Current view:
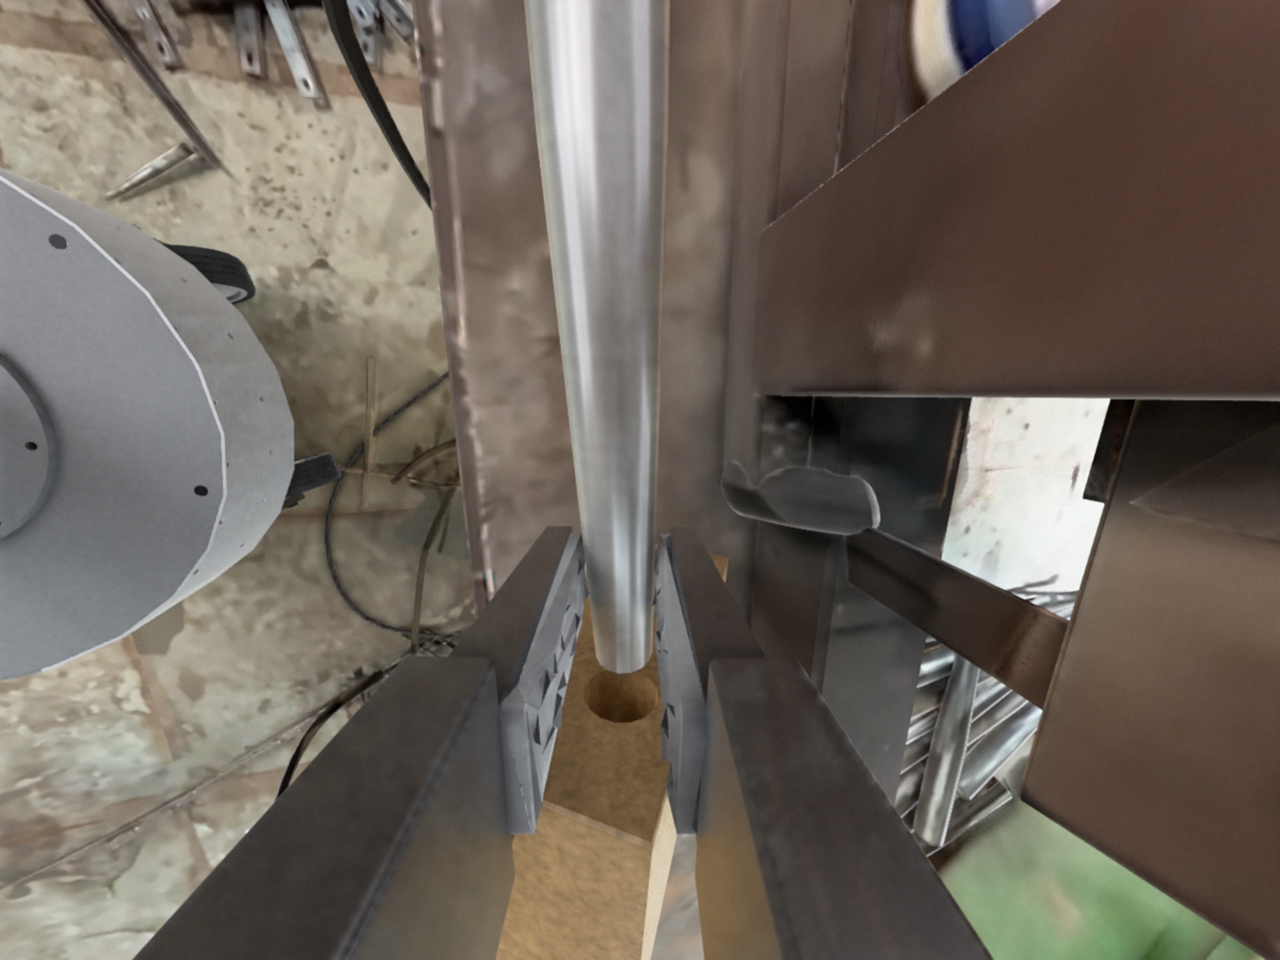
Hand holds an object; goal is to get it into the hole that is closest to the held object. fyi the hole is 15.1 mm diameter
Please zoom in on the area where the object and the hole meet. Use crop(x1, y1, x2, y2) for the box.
crop(460, 430, 890, 860)
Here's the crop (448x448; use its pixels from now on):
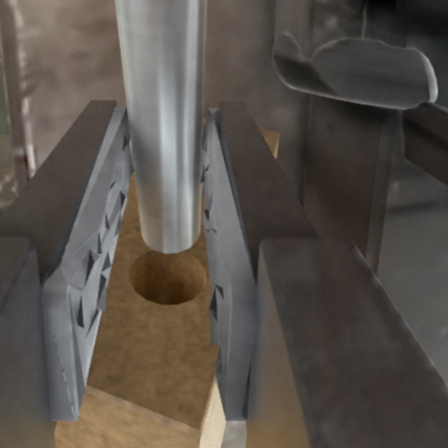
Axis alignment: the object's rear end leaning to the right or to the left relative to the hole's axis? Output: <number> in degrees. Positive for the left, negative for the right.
5
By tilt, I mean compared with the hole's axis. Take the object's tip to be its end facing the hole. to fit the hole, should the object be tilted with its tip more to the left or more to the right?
left
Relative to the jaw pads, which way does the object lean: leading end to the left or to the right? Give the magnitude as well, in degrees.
right, 2°
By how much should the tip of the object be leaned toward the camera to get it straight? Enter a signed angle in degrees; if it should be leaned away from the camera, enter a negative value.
11°
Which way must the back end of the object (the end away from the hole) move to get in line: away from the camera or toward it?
Away from the camera
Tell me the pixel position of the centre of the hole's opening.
(168, 274)
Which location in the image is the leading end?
(171, 235)
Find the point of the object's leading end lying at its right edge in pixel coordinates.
(200, 235)
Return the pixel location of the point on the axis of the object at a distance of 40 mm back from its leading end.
(163, 40)
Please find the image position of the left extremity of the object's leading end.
(141, 234)
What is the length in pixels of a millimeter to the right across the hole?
5.1
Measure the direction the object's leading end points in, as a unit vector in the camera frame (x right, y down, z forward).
[0.02, 0.92, 0.40]
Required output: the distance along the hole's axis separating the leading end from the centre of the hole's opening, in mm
9.1 mm
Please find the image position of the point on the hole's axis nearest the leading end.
(171, 233)
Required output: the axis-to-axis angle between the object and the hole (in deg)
12°
